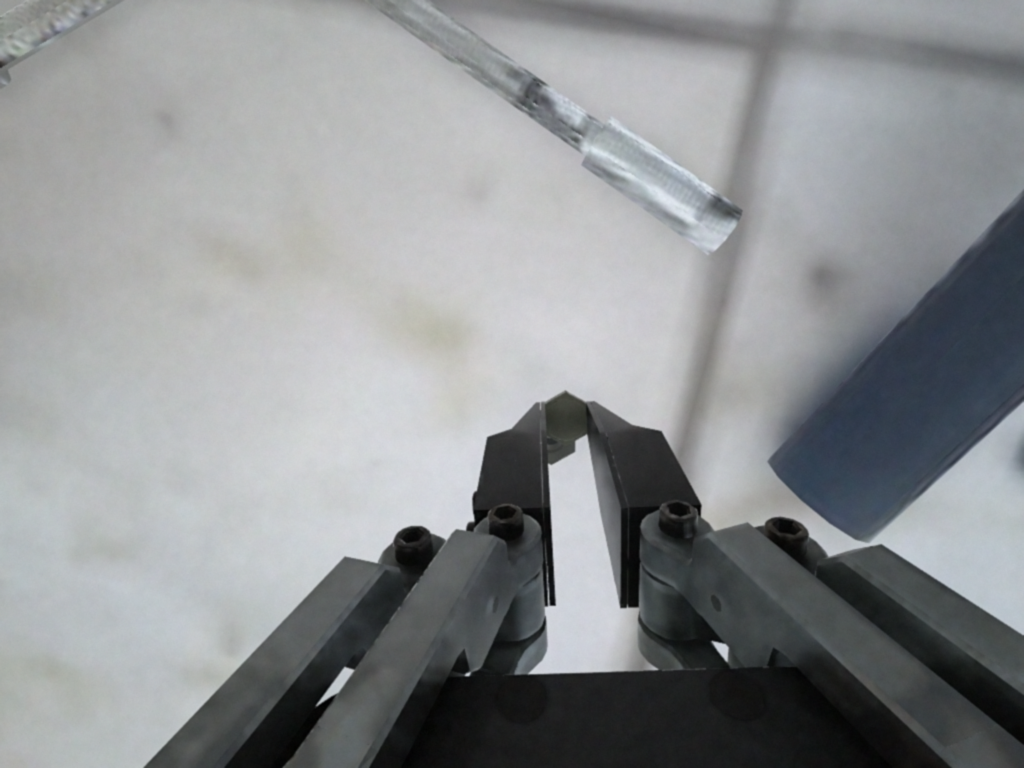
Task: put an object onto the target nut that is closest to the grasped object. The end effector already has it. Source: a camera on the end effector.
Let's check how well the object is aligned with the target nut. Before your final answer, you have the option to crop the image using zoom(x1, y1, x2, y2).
zoom(500, 340, 660, 500)
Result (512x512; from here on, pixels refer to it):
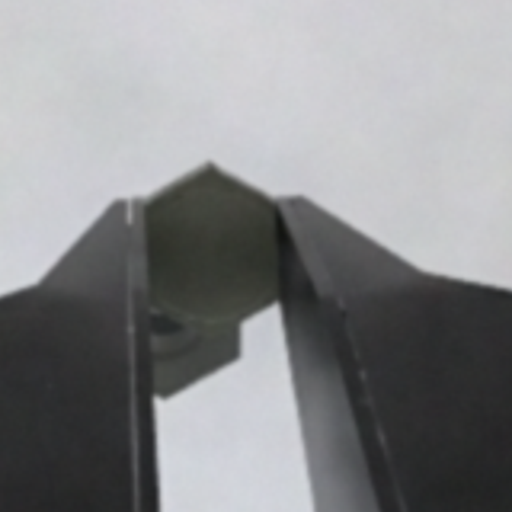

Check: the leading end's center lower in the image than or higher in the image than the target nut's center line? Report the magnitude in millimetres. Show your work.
Leading end at (208,244), target nut at (164,317)
Gap along the axis ≈ 3.0 mm
Pushed straight on, it lands at (206,236)
Its miss has a component of 80.8 px toward the top of the picture
Scale that way ≈ 10.89 px/mm
Offset = 80.8 / 10.89 = 7.4 mm
Final answer: Higher, 7.4 mm
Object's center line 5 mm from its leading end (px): (211,256)
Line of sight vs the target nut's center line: 15°
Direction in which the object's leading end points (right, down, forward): [0.05, -0.15, 0.99]
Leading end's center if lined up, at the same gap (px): (165,326)
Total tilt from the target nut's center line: 0°
